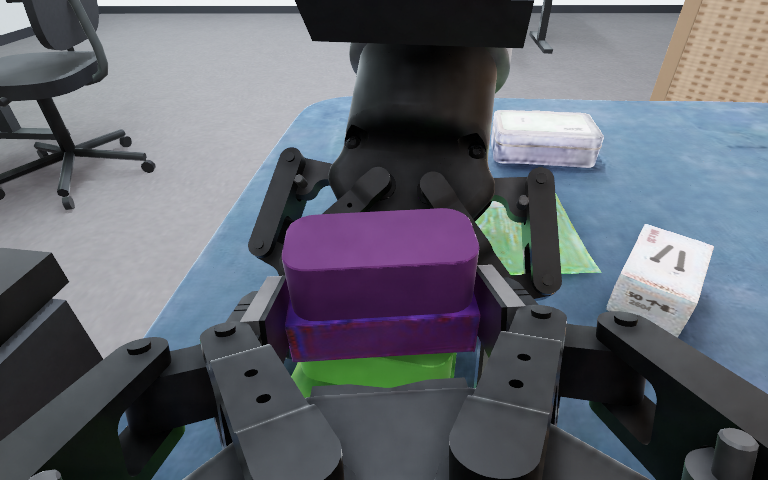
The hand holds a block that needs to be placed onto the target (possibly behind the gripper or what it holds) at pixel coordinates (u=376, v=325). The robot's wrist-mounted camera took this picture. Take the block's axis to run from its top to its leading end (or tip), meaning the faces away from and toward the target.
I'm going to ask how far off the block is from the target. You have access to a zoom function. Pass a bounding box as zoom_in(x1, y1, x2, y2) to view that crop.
zoom_in(260, 170, 550, 460)
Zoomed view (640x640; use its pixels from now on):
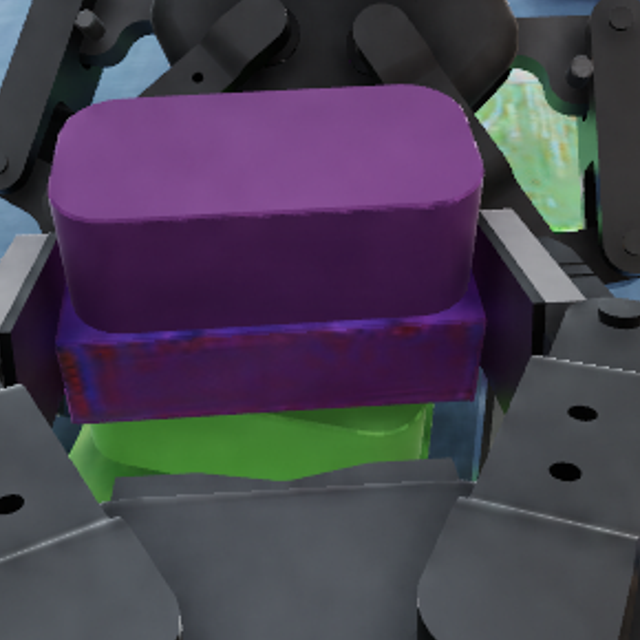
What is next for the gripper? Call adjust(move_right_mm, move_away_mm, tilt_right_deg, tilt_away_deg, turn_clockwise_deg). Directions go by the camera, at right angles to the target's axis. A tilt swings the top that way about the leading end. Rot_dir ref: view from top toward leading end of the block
adjust(-2.5, 1.6, 1, 1, 16)
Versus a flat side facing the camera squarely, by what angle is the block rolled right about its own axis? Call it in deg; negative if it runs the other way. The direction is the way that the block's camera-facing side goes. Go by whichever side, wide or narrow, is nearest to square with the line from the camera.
+1
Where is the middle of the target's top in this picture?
(256, 343)
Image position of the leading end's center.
(270, 338)
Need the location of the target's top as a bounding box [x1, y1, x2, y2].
[81, 270, 435, 433]
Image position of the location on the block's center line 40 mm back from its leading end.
(263, 154)
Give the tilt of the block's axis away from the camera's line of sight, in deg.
41°
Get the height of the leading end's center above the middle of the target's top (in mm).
2.8 mm
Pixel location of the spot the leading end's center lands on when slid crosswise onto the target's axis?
(255, 332)
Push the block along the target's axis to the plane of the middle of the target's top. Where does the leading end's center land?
(270, 349)
